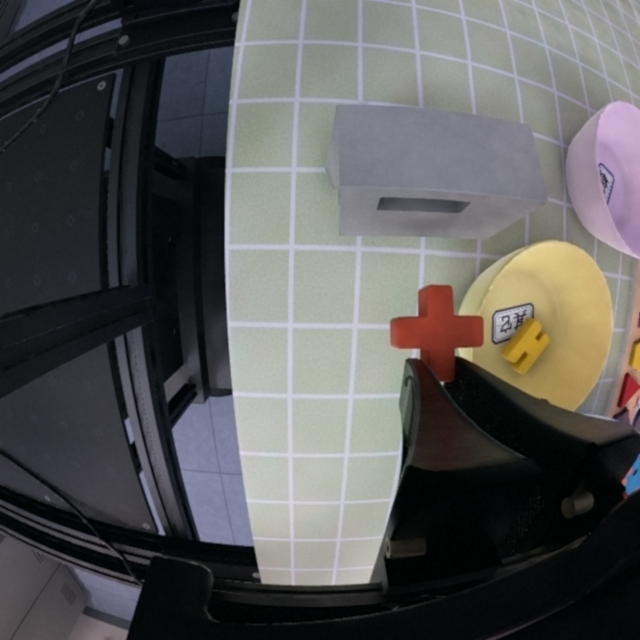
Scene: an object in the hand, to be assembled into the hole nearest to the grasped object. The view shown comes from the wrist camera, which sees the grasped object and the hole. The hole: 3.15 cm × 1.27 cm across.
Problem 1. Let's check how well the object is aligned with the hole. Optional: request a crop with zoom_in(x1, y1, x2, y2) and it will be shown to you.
zoom_in(330, 110, 620, 400)
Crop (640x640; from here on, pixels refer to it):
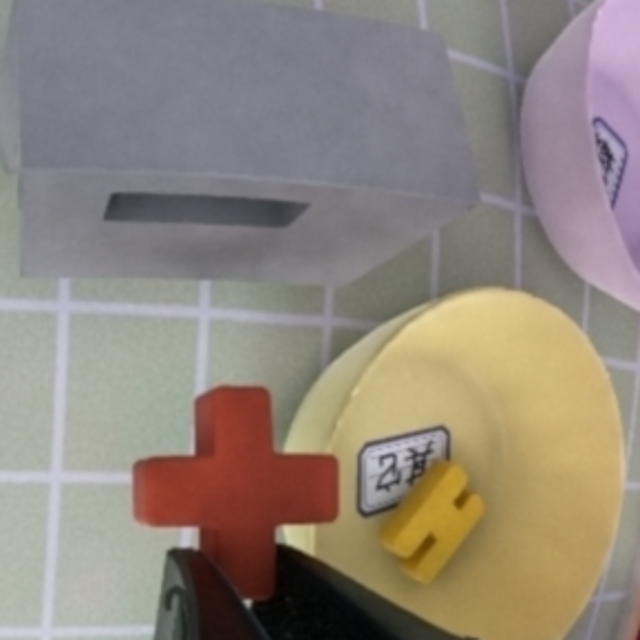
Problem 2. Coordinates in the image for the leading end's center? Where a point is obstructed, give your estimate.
(230, 389)
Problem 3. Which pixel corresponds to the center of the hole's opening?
(206, 210)
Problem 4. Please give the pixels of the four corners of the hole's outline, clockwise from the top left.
(111, 191), (313, 202), (286, 228), (101, 221)
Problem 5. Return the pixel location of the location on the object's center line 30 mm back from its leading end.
(235, 576)
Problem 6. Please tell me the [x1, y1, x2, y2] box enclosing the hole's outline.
[101, 191, 313, 228]
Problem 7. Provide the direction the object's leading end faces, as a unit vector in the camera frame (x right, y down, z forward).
[-0.02, -1.00, 0.04]
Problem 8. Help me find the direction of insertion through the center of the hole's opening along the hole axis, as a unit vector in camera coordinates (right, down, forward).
[-0.01, -1.00, 0.02]
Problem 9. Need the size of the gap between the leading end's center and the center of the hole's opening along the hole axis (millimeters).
27.1 mm
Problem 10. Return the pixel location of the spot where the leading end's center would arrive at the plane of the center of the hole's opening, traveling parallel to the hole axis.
(220, 229)
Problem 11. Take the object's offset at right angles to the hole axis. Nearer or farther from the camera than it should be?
farther
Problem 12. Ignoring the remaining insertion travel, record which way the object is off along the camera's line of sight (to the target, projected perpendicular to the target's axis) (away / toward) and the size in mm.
Away, 9.5 mm
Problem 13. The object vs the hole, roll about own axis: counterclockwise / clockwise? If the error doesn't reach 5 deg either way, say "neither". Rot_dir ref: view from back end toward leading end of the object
neither
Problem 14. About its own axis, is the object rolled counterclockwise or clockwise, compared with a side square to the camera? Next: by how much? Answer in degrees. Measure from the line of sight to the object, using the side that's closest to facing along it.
Clockwise, 19 deg
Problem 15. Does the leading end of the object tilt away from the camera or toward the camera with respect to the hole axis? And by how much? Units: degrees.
Away, 1 deg
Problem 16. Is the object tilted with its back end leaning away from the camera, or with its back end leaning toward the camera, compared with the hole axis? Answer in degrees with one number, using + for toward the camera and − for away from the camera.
1
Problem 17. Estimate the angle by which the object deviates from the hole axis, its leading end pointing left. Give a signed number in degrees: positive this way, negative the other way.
1
